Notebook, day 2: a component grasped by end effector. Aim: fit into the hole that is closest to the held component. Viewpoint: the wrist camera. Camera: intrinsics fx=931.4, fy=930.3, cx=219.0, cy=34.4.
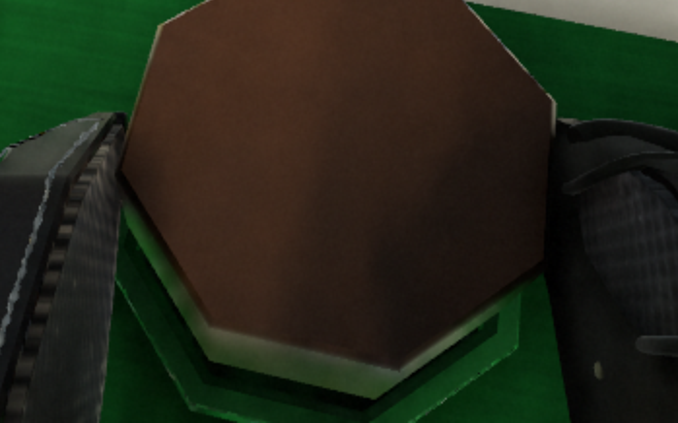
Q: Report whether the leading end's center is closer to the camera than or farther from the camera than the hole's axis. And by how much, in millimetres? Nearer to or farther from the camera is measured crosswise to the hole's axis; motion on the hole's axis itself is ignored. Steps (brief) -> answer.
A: Leading end at (324, 194), hole at (319, 215)
Gap along the axis ≈ 12.6 mm
Pushed straight in, it lands at (314, 229)
Its miss has a component of 15.1 px closer to the camera
Scale that way ≈ 7.13 px/mm
Offset = 15.1 / 7.13 = 2.1 mm
Answer: 2.1 mm closer
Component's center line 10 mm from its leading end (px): (332, 163)
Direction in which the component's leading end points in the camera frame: [0.00, 0.50, 0.87]
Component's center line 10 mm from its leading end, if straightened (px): (333, 161)
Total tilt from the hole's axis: 1 deg
